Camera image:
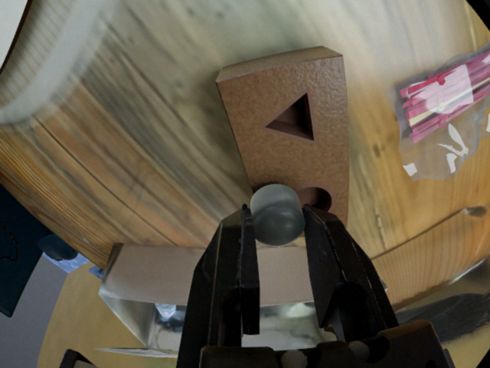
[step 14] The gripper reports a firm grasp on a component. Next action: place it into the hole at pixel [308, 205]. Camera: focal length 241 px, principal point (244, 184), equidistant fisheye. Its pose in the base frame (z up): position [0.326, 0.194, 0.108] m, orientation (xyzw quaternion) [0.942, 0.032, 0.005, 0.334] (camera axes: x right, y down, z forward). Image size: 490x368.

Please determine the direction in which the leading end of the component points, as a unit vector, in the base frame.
[0.01, -0.12, -0.99]
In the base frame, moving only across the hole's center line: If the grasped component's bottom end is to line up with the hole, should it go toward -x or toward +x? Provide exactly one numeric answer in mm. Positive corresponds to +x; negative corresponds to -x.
17.3
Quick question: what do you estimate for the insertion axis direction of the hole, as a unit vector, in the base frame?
[0.00, 0.00, -1.00]
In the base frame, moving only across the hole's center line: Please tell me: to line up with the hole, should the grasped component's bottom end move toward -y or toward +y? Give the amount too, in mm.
-y, 3.7 mm
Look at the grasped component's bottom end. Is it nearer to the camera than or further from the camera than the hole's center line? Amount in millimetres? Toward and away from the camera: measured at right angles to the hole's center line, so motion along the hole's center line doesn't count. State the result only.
Nearer, 9.1 mm
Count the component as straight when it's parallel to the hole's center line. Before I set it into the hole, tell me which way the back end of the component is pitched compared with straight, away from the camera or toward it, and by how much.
Toward the camera by 7°
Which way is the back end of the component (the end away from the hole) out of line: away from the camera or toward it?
Toward it
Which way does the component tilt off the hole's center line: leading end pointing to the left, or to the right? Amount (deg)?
Left, 2 degrees
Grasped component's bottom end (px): (274, 204)
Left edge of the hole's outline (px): (284, 210)
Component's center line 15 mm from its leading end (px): (277, 226)
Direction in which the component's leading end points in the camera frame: [0.02, -0.53, 0.85]
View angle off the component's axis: 37 degrees
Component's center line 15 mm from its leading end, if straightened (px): (277, 229)
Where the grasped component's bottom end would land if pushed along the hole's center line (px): (274, 198)
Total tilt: 7 degrees
